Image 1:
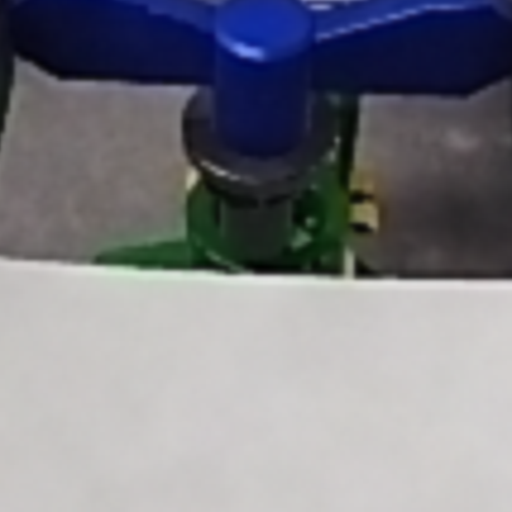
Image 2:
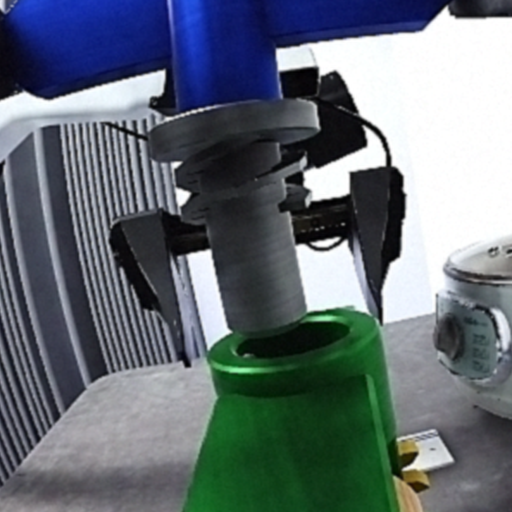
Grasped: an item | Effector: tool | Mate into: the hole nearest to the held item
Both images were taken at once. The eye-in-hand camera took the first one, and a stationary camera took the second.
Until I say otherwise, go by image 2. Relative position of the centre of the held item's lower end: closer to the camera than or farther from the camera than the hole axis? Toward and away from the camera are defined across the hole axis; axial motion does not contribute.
closer
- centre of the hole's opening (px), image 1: (268, 208)
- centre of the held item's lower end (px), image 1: (255, 237)
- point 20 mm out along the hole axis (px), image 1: (272, 134)
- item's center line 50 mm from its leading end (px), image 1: (264, 29)
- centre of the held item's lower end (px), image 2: (269, 327)
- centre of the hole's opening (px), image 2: (291, 335)
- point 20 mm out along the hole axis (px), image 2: (269, 218)
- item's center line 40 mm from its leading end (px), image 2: (223, 54)
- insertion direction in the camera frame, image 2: [0.16, 0.98, 0.11]
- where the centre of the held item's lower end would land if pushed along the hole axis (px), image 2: (276, 357)
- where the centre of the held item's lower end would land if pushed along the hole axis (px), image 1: (254, 253)
